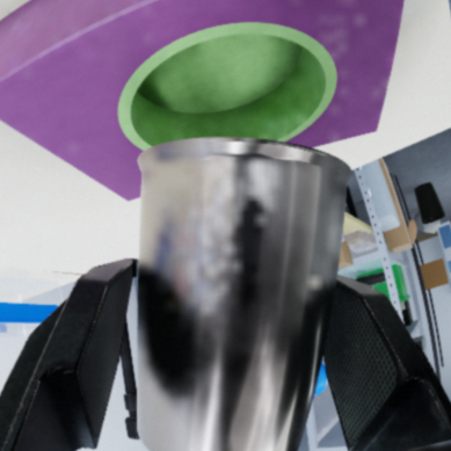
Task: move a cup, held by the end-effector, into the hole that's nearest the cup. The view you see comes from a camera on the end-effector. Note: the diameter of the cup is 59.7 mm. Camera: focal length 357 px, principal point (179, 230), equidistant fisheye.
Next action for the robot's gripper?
Tilt the cup's rear end 17° right and 11° to the near side, pivoting on its leading end. Shift the cup 0.8 mm right and 0.9 mm to the near side. Then slide it straight in.
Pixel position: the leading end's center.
(244, 170)
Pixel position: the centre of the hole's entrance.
(231, 108)
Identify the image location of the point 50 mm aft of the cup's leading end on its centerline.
(229, 348)
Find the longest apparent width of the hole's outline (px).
198 px
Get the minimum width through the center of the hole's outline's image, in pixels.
117 px
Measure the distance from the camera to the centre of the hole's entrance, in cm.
11.1 cm
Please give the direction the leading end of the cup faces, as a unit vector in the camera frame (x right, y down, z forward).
[0.08, -1.00, 0.05]
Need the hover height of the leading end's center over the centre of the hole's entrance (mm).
21.1 mm
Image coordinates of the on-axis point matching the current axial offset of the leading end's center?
(247, 168)
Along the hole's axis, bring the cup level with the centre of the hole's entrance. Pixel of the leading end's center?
(229, 110)
